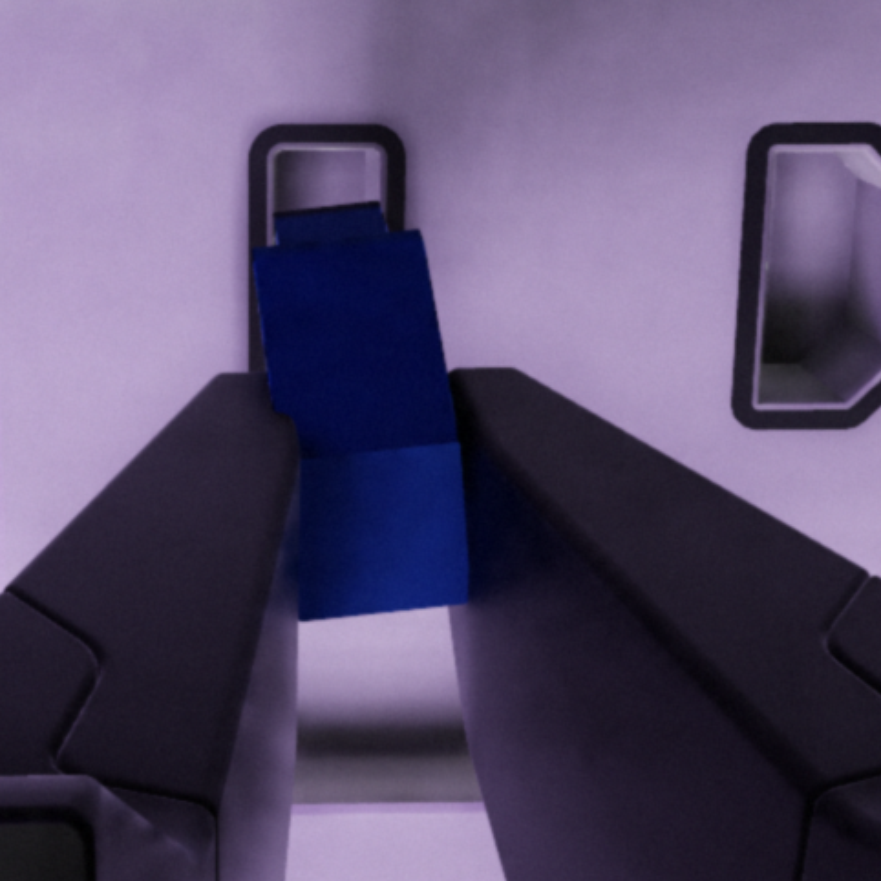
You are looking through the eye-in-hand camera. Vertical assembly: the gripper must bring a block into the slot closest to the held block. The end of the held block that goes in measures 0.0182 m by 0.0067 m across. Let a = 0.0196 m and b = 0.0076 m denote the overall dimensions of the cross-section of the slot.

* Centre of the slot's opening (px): [326, 284]
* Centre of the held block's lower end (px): [338, 339]
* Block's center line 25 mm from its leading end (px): [376, 529]
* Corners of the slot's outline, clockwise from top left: [274, 149], [380, 149], [376, 414], [273, 415]
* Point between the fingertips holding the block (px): [343, 457]
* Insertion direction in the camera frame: [-0.02, -0.24, 0.97]
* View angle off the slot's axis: 13°
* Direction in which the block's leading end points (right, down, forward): [-0.02, -0.40, 0.92]

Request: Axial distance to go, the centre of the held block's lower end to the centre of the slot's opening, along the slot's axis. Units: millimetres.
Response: Unclear from nearly end-on: about 7 to 22 mm. A look from the side would help.
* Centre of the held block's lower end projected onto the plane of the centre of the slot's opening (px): [322, 289]
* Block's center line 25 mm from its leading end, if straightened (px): [376, 453]

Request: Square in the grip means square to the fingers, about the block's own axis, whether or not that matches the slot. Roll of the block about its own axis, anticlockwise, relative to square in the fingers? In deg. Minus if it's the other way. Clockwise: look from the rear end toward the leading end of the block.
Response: 6

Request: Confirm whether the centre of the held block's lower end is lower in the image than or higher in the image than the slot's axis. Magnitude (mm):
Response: 0 mm

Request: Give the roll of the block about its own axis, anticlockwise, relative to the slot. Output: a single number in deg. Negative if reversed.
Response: 7

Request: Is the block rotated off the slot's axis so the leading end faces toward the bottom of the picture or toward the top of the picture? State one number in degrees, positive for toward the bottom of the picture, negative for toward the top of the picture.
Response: -10

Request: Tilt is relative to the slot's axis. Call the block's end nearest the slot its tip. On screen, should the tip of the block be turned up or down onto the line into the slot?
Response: down

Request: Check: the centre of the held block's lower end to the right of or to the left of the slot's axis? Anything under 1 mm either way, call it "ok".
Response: ok

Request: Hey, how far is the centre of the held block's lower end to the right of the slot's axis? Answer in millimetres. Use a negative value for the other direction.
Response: 0

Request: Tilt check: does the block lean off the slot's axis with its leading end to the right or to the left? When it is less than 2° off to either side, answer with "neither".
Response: neither
